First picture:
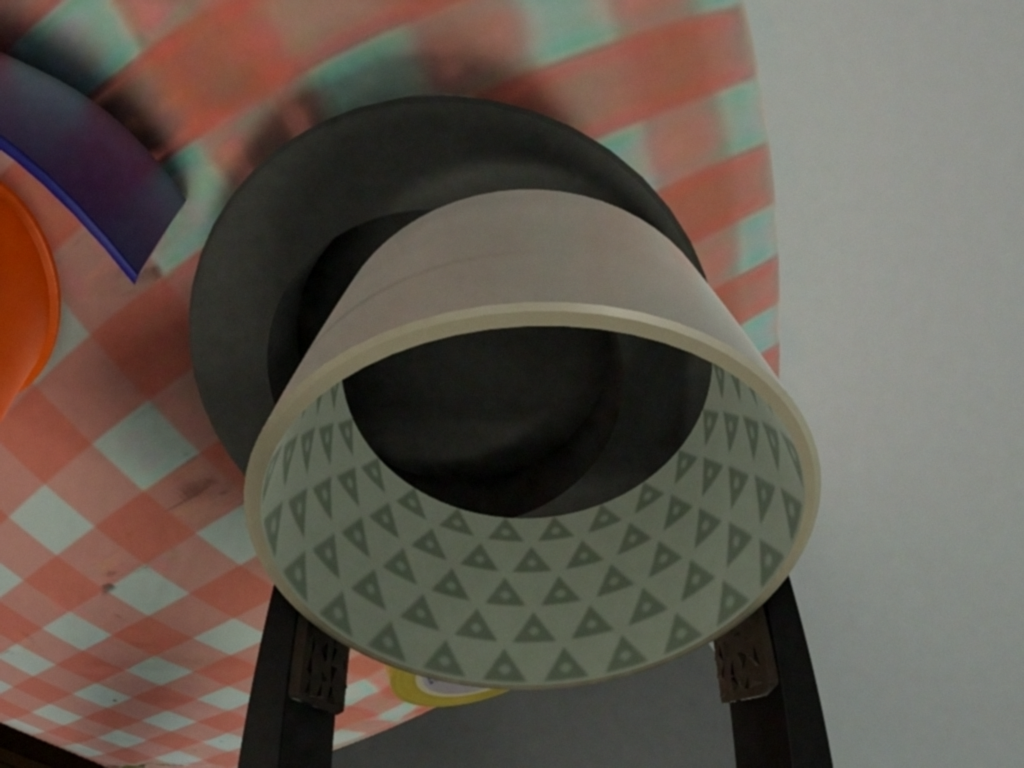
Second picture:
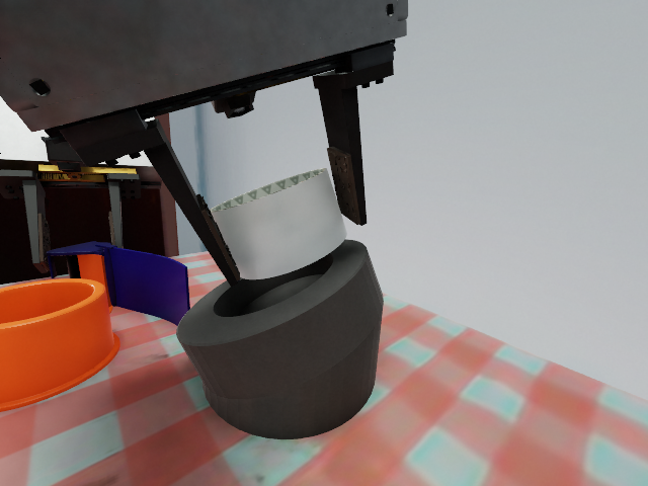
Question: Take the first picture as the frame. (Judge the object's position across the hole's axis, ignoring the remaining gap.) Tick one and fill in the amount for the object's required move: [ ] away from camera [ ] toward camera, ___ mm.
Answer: Away from camera, 10.3 mm

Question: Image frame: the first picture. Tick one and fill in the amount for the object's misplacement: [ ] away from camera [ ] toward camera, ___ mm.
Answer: Toward camera, 10.3 mm

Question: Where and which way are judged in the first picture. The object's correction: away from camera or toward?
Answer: Away from the camera.

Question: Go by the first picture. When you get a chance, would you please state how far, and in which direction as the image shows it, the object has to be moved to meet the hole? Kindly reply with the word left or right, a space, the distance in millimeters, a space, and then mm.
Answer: left 18.7 mm

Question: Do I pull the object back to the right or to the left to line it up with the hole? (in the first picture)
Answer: left

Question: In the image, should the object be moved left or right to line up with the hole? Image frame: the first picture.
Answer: Left

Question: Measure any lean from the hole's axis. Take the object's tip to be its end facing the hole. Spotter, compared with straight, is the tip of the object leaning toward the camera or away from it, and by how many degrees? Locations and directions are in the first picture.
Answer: Toward the camera, 4°
